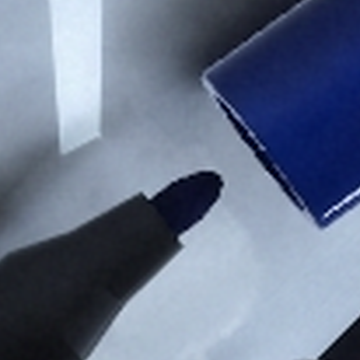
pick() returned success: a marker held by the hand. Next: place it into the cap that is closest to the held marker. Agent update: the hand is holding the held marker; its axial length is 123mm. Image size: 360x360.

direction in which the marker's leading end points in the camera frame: [0.79, -0.61, -0.08]
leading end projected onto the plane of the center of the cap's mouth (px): [255, 151]
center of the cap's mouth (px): [258, 152]
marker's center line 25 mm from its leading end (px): [16, 327]
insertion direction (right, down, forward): [0.79, -0.59, -0.16]

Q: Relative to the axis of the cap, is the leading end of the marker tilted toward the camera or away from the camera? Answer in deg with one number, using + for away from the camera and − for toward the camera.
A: +4.6

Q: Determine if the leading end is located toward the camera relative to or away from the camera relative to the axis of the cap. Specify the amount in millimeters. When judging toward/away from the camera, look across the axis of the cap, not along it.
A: Hard to tell from this view: probably between 6.0 mm toward and 15.0 mm away. A closer look or another angle would help.
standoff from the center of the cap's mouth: 3.9 mm
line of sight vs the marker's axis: 84.9°
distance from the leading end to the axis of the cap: 3.2 mm
